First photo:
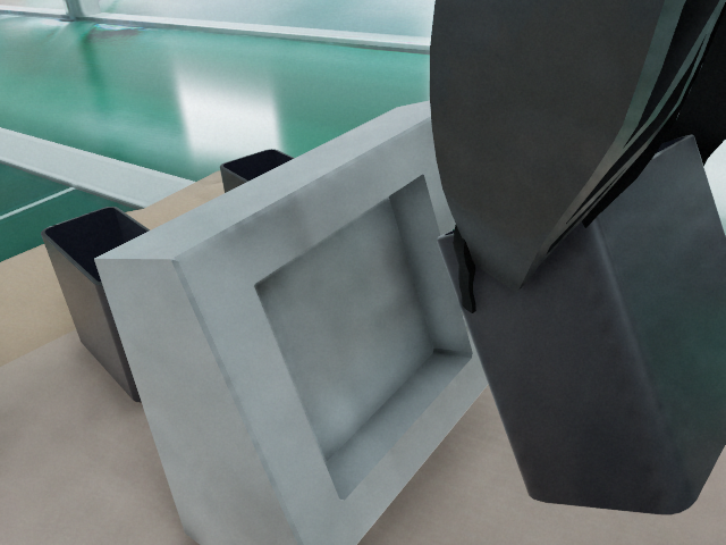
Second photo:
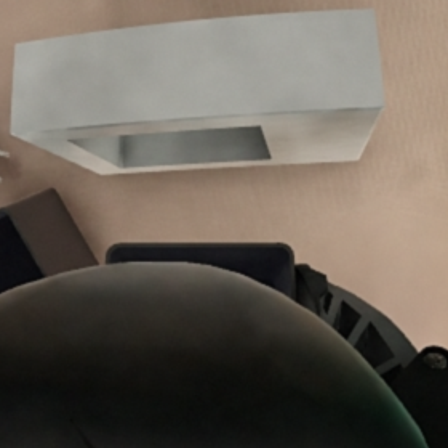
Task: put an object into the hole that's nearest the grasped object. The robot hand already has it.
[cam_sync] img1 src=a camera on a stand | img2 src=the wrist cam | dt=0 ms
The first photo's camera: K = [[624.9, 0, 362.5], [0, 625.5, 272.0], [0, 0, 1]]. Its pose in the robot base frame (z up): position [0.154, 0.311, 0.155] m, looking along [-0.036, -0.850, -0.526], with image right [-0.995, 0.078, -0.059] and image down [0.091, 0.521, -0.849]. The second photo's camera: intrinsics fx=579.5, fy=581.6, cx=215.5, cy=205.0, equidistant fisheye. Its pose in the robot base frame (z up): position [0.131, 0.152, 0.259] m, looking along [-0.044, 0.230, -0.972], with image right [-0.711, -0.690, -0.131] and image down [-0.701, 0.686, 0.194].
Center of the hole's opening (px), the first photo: [385, 327]
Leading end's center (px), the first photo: [547, 317]
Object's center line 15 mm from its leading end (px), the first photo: [618, 307]
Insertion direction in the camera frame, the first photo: [-0.74, -0.02, 0.67]
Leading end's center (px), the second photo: [202, 261]
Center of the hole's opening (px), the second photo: [179, 150]
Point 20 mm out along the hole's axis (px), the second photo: [180, 208]
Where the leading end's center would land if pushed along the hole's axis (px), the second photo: [198, 147]
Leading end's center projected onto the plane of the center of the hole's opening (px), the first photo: [400, 307]
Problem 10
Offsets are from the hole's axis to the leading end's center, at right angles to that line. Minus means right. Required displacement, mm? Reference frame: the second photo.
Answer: 7 mm
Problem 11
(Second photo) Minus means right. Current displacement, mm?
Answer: -7 mm
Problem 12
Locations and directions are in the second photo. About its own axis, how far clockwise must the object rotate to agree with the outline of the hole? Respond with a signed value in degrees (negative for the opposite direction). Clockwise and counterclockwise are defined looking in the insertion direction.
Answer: -9
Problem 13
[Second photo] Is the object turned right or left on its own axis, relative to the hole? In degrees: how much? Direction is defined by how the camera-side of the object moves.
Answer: Right, 9°
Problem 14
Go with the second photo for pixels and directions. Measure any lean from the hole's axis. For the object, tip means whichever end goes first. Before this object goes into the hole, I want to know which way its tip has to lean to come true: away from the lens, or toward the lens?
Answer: Toward the lens
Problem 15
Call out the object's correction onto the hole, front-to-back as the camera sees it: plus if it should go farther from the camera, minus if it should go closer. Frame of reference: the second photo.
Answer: +3 mm
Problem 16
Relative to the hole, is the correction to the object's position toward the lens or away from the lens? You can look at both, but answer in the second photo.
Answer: Away from the lens
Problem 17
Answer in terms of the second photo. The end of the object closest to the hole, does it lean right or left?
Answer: It leans right.
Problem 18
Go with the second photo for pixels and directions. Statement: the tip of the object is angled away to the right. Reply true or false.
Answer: true
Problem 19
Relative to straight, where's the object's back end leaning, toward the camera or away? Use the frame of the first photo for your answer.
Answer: It's leaning toward the camera.
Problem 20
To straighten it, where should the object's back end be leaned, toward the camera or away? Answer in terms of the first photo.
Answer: It should be leaned away from the camera.
